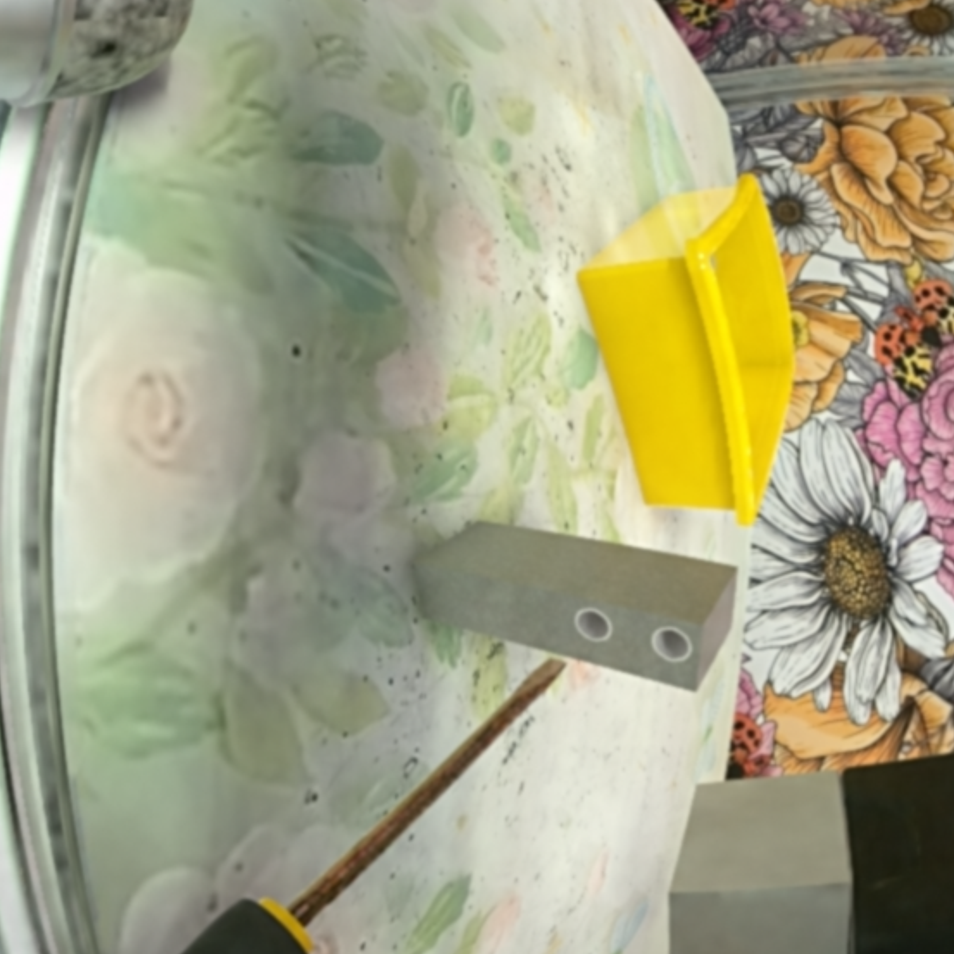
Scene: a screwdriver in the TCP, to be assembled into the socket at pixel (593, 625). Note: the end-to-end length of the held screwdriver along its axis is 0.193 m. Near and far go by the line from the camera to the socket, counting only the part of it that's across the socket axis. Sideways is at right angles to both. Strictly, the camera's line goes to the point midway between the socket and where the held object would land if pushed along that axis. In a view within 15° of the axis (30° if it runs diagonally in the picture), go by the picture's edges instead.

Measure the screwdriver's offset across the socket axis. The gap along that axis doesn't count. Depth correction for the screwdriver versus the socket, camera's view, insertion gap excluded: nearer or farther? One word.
farther
